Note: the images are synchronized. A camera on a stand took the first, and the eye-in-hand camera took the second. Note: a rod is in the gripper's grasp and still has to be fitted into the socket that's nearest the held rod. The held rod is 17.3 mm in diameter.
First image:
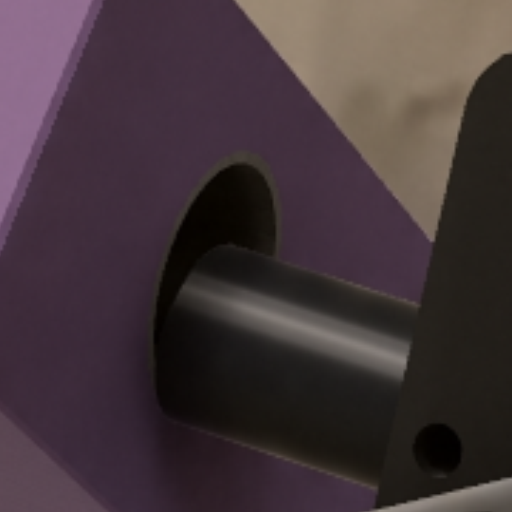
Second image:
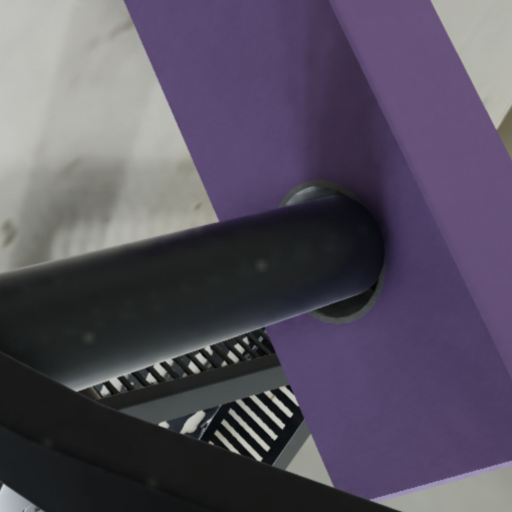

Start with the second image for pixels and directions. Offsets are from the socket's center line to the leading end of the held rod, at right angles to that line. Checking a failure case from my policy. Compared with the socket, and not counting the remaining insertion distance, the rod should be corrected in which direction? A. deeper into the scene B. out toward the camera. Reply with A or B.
A
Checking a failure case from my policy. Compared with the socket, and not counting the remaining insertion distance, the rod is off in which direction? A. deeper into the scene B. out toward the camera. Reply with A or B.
B
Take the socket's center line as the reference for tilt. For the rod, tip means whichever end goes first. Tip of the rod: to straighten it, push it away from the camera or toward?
Toward
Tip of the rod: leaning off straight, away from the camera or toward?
Away
